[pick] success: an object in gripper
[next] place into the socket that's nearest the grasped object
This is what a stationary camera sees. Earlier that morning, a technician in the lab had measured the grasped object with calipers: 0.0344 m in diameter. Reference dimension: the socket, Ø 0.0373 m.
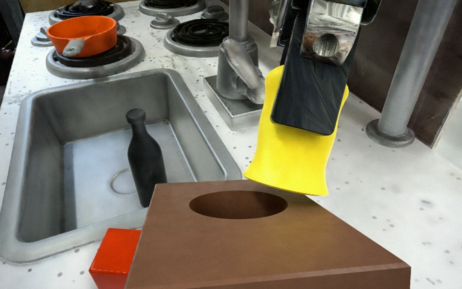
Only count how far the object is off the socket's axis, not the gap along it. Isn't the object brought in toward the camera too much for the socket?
No
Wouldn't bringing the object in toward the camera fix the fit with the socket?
Yes
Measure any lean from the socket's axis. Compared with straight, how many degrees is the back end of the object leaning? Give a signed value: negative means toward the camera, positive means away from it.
+5°
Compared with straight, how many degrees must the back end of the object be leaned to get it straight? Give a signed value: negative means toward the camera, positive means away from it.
-5°
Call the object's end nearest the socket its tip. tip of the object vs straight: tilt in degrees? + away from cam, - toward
-5°
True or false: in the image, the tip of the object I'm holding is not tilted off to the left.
False
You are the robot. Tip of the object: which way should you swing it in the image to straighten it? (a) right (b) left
a
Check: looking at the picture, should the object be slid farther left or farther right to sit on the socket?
Farther left
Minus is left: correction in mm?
-18.0 mm
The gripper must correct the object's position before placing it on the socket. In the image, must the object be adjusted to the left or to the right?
To the left
